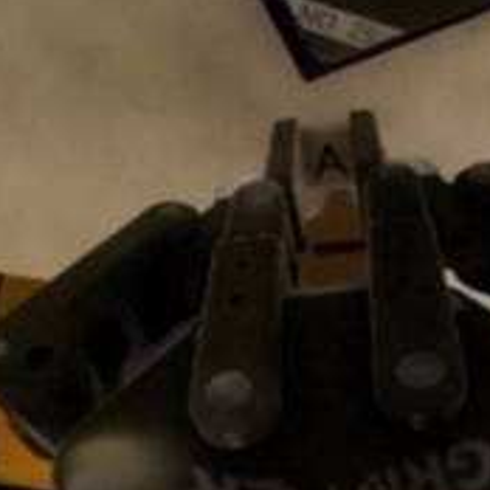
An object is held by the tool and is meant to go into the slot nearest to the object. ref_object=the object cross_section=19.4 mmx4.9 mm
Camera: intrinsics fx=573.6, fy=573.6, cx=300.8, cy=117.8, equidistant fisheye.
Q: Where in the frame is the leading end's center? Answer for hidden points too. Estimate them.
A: (333, 183)
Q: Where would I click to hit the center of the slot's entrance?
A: (341, 247)
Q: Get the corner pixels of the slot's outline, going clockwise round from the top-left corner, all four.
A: (312, 244), (369, 238), (371, 250), (312, 256)
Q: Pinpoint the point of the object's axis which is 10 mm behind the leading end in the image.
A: (329, 154)
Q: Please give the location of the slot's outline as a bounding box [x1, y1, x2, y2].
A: [312, 238, 371, 256]
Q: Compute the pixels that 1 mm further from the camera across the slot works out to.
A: 2.1
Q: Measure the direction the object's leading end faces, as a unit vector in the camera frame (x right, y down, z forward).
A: [0.15, 0.88, 0.45]
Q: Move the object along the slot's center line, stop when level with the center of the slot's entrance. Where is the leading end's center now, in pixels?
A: (343, 256)
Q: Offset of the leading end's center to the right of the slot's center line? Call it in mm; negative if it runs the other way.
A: 0
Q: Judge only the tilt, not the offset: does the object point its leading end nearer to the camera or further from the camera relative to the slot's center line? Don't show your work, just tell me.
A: nearer
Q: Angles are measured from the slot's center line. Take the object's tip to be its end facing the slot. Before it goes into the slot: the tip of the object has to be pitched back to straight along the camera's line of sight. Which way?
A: Away from the lens
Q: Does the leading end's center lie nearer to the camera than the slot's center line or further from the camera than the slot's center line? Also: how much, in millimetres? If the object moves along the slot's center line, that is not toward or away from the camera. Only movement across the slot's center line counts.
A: 4 mm nearer
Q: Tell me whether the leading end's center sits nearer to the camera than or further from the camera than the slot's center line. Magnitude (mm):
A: 4 mm nearer
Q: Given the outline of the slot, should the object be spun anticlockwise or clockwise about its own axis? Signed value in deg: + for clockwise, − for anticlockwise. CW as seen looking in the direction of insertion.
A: 1
